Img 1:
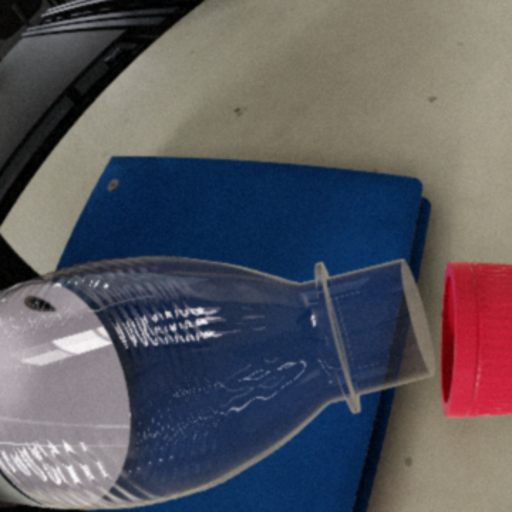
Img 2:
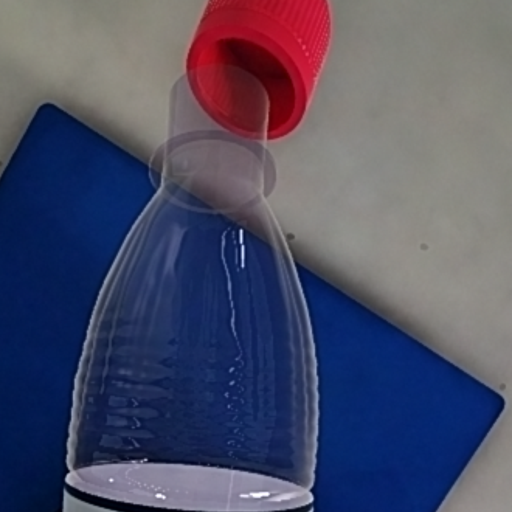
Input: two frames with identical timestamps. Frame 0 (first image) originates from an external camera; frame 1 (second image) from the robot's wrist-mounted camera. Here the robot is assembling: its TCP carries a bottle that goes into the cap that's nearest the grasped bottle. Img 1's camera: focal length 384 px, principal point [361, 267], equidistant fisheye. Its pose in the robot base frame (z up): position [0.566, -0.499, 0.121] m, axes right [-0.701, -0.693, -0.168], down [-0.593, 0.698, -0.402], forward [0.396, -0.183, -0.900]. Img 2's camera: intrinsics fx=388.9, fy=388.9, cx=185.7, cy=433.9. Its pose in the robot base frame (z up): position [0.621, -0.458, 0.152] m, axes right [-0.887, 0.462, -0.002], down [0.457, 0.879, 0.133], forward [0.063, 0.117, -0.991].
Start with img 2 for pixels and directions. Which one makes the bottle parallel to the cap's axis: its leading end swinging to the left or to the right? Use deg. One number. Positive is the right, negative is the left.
17
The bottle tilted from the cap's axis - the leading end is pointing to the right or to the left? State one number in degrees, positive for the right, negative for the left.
-17
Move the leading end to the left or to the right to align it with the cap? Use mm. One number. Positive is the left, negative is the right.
-4.6
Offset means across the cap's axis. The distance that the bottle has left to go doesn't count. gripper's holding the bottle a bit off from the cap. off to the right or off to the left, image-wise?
to the left
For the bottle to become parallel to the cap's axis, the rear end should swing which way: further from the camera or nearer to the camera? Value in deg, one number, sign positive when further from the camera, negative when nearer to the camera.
4
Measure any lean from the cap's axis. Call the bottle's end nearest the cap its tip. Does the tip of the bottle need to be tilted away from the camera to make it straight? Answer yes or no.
no
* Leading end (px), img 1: [417, 317]
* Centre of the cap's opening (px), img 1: [447, 339]
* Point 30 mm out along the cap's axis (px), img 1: [303, 334]
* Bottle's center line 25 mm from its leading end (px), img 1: [301, 346]
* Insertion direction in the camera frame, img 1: [0.99, 0.01, -0.13]
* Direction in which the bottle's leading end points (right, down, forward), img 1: [0.97, -0.25, 0.02]
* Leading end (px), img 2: [218, 109]
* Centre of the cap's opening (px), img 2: [245, 90]
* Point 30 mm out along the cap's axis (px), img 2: [200, 207]
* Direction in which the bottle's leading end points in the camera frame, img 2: [0.08, -1.00, -0.05]
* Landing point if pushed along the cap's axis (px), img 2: [227, 84]
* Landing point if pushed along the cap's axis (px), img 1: [447, 317]
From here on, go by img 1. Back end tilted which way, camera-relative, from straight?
Toward the camera.
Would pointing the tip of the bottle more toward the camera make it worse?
No
